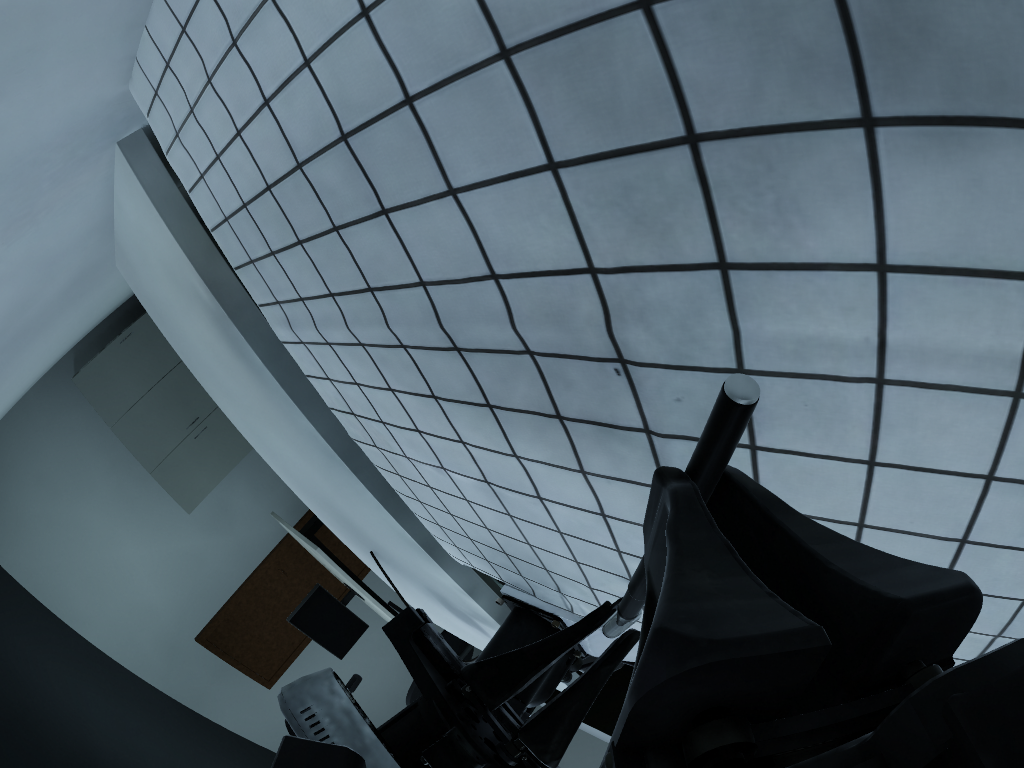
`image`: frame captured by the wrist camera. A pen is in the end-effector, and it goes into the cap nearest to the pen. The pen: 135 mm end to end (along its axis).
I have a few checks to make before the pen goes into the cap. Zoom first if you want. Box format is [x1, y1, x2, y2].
[560, 580, 660, 680]
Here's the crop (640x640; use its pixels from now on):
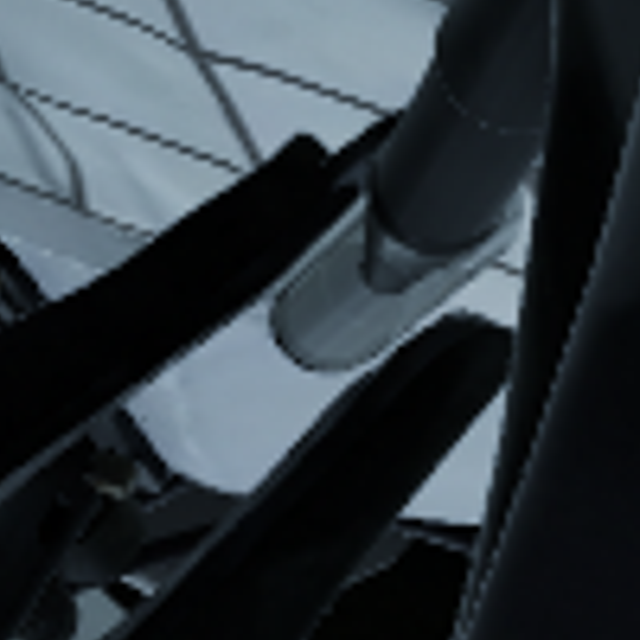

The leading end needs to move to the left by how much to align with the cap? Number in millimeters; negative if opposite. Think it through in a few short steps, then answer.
Leading end at (387, 272), cap at (453, 202)
Gap along the axis ≈ 4.3 mm
Pushed straight in, it lands at (373, 285)
Its miss has a component of 86.5 px to the left
Scale that way ≈ 14.98 px/mm
Offset = 86.5 / 14.98 = 5.8 mm
Final answer: -5.8

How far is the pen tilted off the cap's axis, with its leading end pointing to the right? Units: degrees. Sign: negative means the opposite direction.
0

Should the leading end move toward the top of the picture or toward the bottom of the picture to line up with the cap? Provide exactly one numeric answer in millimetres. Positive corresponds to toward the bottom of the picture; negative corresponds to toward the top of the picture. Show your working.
Leading end at (387, 272), cap at (453, 202)
Gap along the axis ≈ 4.3 mm
Pushed straight in, it lands at (373, 285)
Its miss has a component of 77.3 px toward the bottom of the picture
Scale that way ≈ 14.63 px/mm
Offset = 77.3 / 14.63 = 5.3 mm
Final answer: -5.3

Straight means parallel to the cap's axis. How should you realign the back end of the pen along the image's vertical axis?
Tilt it down

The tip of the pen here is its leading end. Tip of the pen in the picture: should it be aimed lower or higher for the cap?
higher
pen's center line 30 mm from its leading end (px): (490, 100)
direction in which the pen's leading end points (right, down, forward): [-0.01, 0.71, 0.70]
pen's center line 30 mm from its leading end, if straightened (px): (502, 165)
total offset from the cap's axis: 7.8 mm
